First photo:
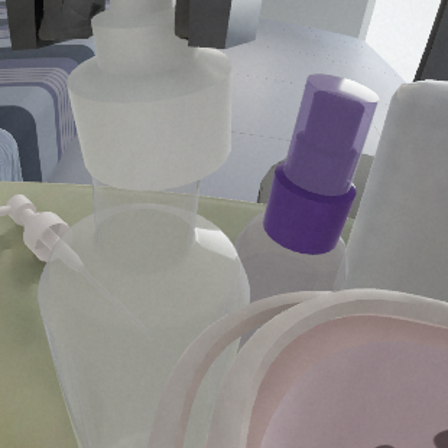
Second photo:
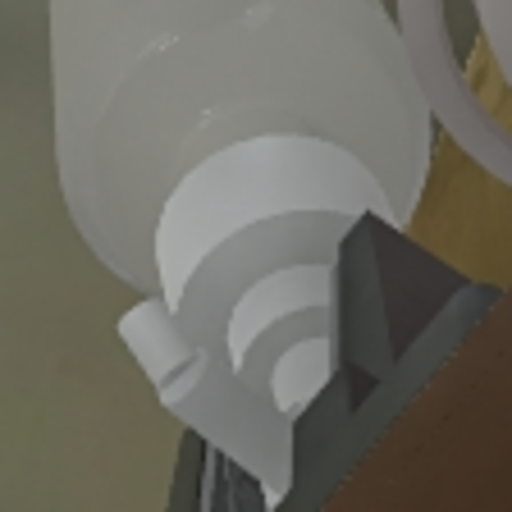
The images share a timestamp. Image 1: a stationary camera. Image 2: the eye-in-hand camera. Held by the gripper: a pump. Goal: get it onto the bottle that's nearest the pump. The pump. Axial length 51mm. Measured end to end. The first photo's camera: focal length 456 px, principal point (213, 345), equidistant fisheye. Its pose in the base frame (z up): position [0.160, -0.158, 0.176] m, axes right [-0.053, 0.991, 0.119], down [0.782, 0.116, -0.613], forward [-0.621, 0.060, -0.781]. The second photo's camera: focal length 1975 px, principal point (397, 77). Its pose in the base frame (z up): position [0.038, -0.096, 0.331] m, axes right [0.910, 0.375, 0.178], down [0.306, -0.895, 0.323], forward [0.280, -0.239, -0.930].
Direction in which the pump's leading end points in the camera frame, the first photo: [-0.01, 0.56, 0.83]
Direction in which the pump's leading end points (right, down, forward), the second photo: [-0.20, -0.43, 0.88]
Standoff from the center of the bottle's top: 18.4 mm

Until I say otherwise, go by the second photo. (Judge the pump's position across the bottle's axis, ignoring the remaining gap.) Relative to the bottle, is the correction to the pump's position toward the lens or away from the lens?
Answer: Away from the lens
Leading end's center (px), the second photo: (273, 235)

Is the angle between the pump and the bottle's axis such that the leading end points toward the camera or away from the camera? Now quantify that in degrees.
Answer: Toward, 7°
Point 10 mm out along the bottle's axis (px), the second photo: (269, 219)
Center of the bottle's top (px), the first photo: (144, 235)
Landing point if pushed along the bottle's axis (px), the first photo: (153, 232)
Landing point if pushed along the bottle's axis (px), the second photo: (254, 171)
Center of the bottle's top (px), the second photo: (259, 186)
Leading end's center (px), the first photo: (157, 149)
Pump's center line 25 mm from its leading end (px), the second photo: (312, 368)
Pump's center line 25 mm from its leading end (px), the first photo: (147, 8)
